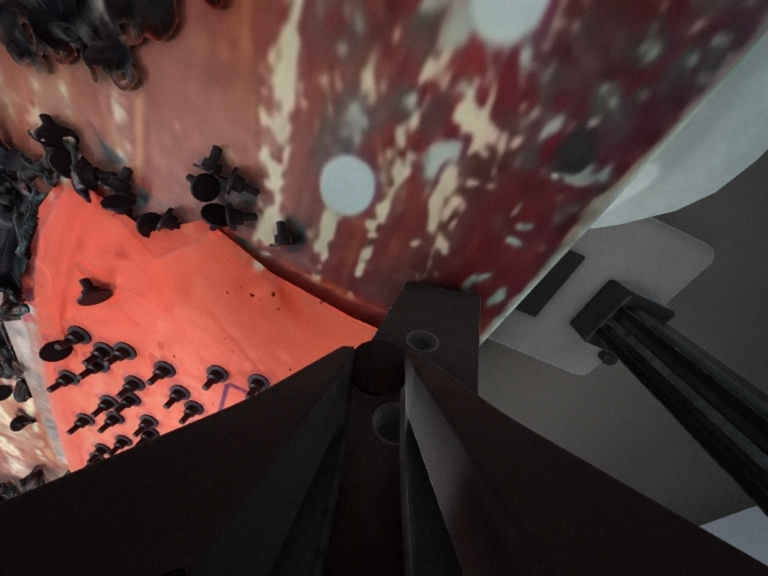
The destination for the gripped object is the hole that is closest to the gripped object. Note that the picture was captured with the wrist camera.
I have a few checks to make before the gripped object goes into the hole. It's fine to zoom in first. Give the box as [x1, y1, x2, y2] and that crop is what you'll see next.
[310, 350, 470, 510]
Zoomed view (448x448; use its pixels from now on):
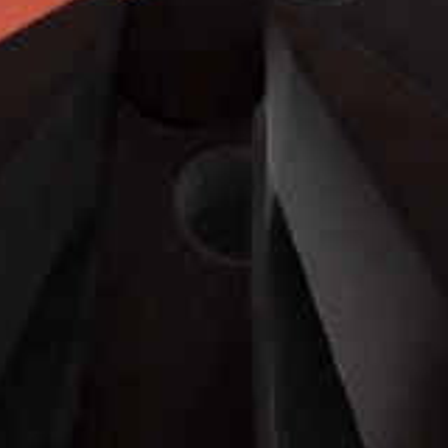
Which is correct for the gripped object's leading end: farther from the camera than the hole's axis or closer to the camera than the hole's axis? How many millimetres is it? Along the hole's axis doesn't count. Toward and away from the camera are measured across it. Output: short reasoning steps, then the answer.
Leading end at x=185, y=122, hole at x=239, y=201
Gap along the axis ≈ 8.3 mm
Pushed straight in, it lands at x=180, y=182
Its miss has a component of 11.3 px farther from the camera
Scale that way ≈ 9.31 px/mm
Offset = 11.3 / 9.31 = 1.2 mm
=> farther, 1.2 mm
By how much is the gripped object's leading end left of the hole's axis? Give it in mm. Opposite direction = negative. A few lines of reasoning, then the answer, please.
Leading end at x=185, y=122, hole at x=239, y=201
Gap along the axis ≈ 8.3 mm
Pushed straight in, it lands at x=180, y=182
Its miss has a component of 60.1 px left
Scale that way ≈ 10.46 px/mm
Offset = 60.1 / 10.46 = 5.7 mm
=> 5.7
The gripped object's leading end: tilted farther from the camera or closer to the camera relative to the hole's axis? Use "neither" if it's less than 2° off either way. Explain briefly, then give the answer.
If it were straight, the gripped object would be seen about 41° from end-on
It's seen about 29° from end-on
Its tail end leans 41 - 29 = 12° closer to the camera, so its leading end points farther from the camera
=> farther
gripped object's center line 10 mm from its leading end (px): x=191, y=60
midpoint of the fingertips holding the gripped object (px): x=190, y=60
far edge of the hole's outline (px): x=242, y=151
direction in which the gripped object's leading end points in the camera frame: [-0.07, 0.77, 0.64]
